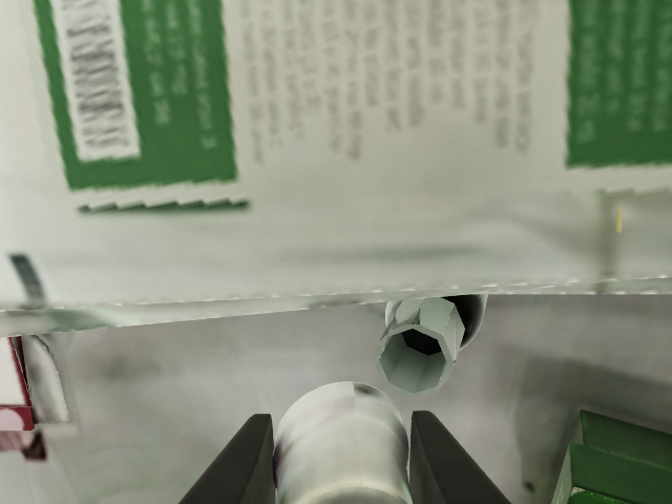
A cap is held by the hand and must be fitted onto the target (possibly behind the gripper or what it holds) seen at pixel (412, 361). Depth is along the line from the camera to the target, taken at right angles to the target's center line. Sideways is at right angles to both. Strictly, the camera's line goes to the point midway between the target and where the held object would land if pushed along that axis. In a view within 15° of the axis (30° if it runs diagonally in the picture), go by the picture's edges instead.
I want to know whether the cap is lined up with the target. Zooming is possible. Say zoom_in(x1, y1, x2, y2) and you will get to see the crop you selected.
zoom_in(190, 174, 520, 504)
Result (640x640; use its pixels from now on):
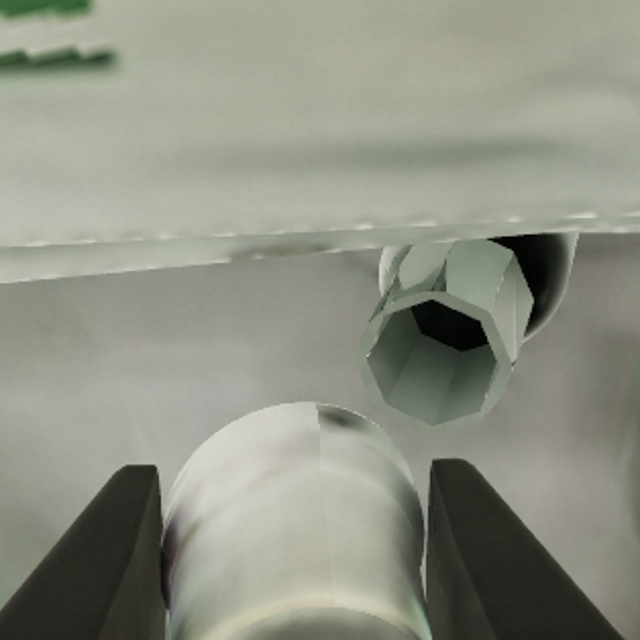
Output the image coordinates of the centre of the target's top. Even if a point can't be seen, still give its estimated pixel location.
(431, 364)
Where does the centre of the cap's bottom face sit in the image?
(288, 513)
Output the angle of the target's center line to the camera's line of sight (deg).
23°
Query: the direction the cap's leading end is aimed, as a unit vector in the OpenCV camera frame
[-0.03, -0.22, 0.97]
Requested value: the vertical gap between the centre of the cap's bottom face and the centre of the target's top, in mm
37.0 mm
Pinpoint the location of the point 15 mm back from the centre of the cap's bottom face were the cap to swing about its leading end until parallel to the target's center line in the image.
(235, 604)
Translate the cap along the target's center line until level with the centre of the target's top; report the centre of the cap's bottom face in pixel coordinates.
(378, 359)
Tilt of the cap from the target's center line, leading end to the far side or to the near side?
far side
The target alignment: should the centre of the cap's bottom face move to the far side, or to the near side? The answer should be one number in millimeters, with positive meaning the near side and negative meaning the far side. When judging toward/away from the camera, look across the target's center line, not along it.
2.5
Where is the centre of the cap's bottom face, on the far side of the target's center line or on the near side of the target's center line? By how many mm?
far side, 2.5 mm
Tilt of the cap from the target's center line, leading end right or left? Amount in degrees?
left, 16°
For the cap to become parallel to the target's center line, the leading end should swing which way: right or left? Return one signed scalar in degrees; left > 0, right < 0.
-16
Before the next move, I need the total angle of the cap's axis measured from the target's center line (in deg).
17°
